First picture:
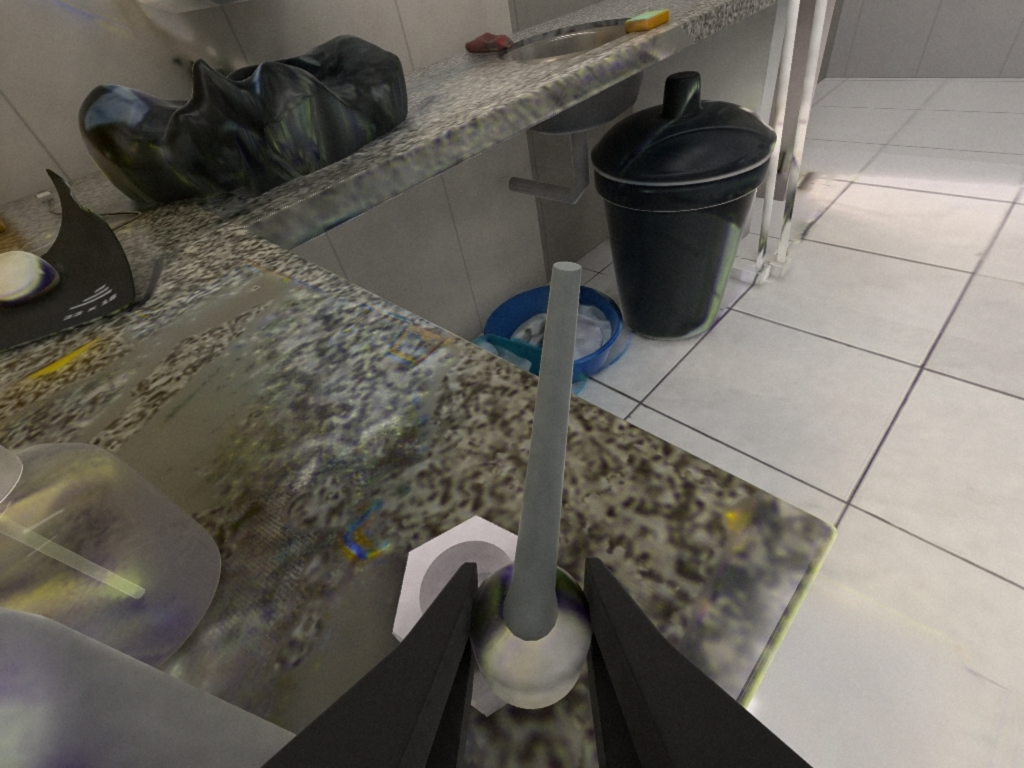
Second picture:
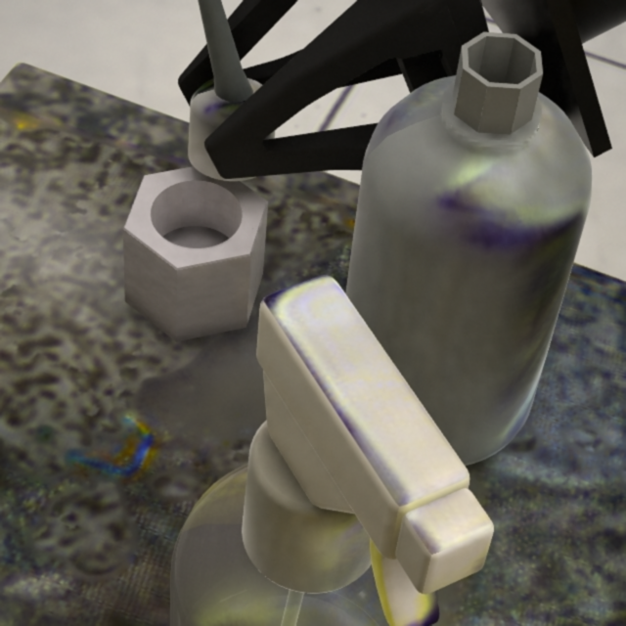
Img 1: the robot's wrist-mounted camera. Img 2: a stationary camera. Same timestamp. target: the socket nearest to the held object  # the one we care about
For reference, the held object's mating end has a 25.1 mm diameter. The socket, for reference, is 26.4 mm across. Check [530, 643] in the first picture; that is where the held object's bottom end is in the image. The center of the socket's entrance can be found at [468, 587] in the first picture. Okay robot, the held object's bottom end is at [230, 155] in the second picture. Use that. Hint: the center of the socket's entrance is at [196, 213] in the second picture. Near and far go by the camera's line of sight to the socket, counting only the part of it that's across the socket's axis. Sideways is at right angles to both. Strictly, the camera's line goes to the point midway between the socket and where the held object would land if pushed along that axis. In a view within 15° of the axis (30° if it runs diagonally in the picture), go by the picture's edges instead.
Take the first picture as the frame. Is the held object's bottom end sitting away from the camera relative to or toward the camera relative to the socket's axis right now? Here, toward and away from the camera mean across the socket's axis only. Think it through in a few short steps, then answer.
The first picture: bottom at [530, 643], socket at [468, 587]
The second picture: bottom at [230, 155], socket at [196, 213]
Let g be the gap along the axis, d the offset away from the first picture's camera, and s the offset to the right in the first picture
s ≈ 7.6 mm
In the first picture it looks -17.9 mm out along the axis: 0.46 g + 0.88 d - 0.05 s = -17.9
In the second picture it looks 17.6 mm out along the axis: 0.67 g - 0.53 d + 0.52 s = 17.6
Solving: g = 3.3 mm, d = -21.6 mm
=> Toward
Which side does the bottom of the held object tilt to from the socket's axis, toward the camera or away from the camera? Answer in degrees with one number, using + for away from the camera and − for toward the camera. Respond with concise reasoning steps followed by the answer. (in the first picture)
Bottom at [530, 643]
50 mm back along its center line: [531, 555]
If it were straight, that would be at [486, 533]
The difference has a component of 38.2 px toward the camera
At about 5.8 px/mm, that's 38.2 / 5.8 = 6.6 mm
Its back end leans asin(6.6 / 50) = 8° that way, so its bottom points away from the camera
=> 8
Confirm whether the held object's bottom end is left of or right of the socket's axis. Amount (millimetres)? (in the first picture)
7.6 mm right
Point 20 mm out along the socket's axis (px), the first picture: [448, 550]
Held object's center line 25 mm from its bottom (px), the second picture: [235, 84]
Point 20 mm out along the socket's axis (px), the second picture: [197, 165]
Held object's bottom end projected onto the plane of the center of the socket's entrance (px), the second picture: [230, 163]
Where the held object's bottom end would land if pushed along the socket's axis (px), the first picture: [532, 648]
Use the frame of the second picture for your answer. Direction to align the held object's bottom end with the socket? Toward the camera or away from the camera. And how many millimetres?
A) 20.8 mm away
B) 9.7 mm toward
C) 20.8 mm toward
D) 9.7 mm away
C
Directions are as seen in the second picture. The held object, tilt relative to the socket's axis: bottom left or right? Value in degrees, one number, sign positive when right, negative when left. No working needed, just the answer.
-1
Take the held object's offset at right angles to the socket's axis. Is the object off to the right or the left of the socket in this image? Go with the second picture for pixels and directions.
The right
